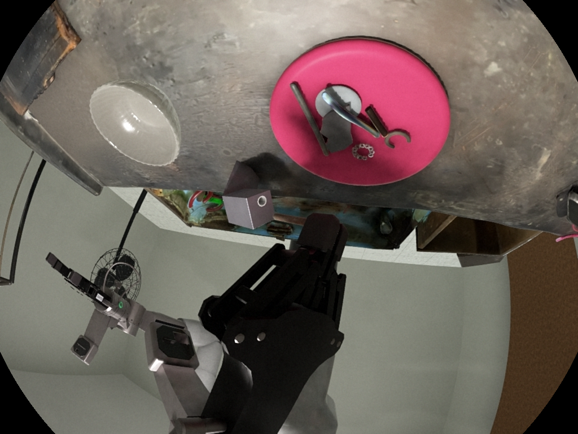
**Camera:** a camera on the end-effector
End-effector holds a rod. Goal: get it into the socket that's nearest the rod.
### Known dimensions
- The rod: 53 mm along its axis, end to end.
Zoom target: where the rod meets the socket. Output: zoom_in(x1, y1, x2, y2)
zoom_in(230, 160, 330, 260)
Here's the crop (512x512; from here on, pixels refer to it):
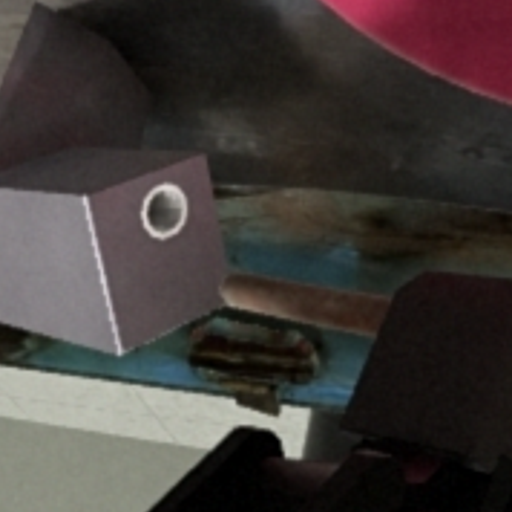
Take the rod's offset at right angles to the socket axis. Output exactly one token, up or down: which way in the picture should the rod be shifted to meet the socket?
up
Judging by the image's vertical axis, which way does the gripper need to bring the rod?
Up
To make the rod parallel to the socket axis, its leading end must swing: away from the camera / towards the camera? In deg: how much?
0 deg
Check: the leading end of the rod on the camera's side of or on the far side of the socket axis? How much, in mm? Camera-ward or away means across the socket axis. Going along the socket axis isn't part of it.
Camera's side, 1 mm
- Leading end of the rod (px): [226, 287]
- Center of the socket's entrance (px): [164, 211]
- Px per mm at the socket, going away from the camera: 5.3
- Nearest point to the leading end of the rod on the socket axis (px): [239, 218]
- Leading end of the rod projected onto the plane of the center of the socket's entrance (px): [152, 274]
